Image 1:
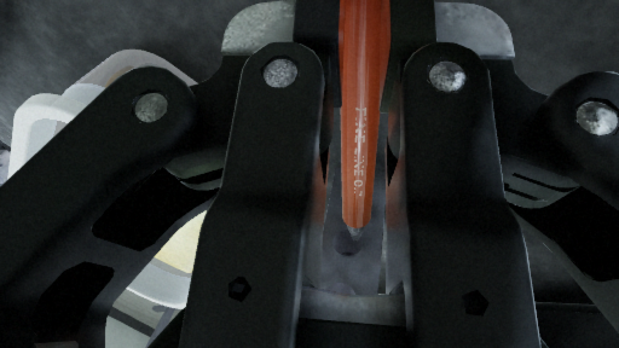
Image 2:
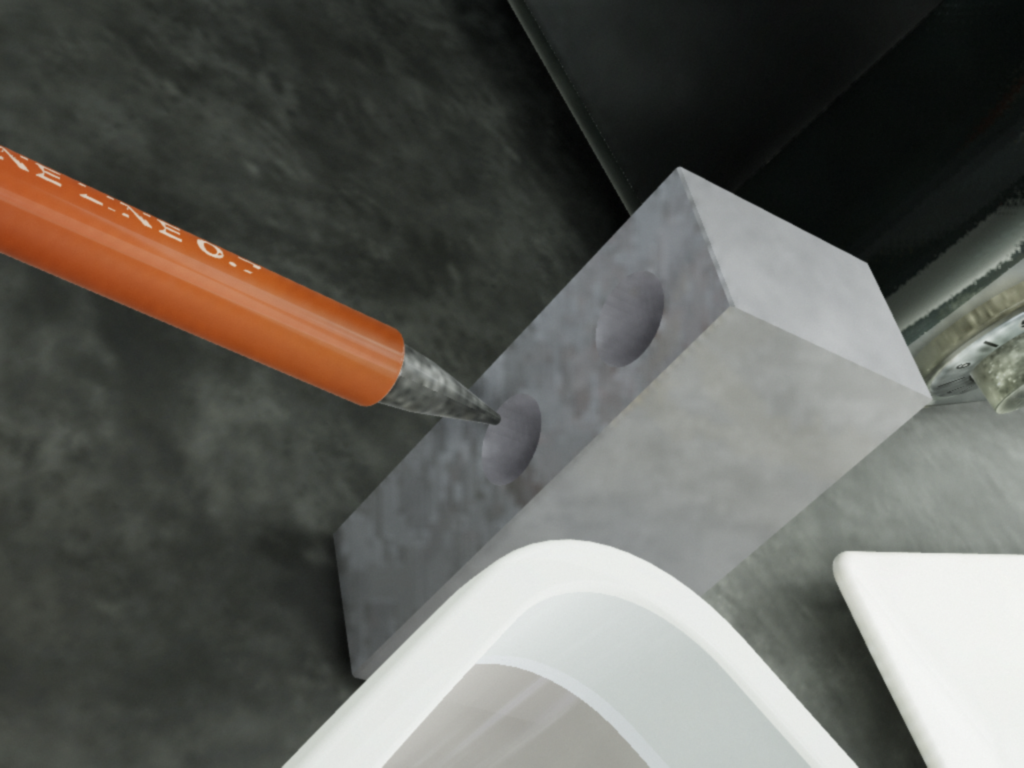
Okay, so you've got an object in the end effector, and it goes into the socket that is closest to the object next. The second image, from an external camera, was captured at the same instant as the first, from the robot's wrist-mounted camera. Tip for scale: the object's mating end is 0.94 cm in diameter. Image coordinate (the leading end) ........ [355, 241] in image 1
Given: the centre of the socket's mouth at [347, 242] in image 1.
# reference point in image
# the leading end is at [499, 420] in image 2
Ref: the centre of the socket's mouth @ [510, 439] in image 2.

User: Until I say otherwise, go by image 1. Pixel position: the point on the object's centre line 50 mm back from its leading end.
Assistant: [357, 176]

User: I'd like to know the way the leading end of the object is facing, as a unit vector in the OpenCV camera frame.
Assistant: [0.08, 0.61, 0.79]

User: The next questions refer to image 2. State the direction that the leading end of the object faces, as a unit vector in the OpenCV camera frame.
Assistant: [0.75, 0.35, 0.56]

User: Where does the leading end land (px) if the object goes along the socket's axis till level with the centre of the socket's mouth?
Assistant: [504, 423]

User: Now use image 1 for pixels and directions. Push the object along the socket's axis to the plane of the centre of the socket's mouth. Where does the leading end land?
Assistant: [355, 242]

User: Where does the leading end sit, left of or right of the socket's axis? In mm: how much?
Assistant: right, 4 mm

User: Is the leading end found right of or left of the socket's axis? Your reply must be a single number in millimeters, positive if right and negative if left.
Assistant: 4

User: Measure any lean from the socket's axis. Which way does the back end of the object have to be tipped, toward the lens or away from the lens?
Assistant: Away from the lens

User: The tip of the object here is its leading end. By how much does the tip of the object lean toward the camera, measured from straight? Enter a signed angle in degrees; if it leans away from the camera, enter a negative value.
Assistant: -3°

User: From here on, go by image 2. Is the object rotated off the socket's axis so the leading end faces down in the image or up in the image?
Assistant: down
